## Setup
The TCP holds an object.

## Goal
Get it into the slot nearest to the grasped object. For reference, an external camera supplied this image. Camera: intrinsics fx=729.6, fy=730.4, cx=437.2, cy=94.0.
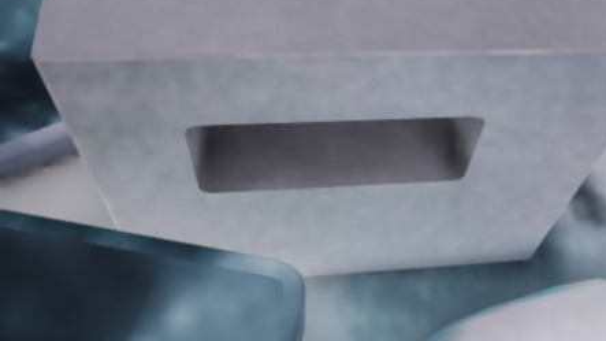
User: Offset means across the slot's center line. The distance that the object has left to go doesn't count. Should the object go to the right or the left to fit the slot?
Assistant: It should go to the right.

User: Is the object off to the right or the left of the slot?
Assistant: It's off to the left.

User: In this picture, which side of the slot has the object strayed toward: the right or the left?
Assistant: It has strayed toward the left.

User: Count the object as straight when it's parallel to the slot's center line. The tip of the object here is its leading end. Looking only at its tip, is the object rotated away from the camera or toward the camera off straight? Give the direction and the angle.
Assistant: Toward the camera, 6.7°

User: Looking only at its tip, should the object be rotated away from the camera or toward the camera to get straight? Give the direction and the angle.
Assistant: Away from the camera, 6.7°

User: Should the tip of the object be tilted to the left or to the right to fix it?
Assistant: The tip should be tilted to the left.

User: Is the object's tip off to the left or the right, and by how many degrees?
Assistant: The right, 14.6°

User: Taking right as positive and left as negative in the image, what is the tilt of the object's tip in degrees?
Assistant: 14.6°

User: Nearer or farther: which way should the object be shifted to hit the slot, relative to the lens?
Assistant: Farther

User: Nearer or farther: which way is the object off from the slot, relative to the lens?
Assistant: Nearer

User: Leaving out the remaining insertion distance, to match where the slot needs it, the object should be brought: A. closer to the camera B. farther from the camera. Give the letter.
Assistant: B
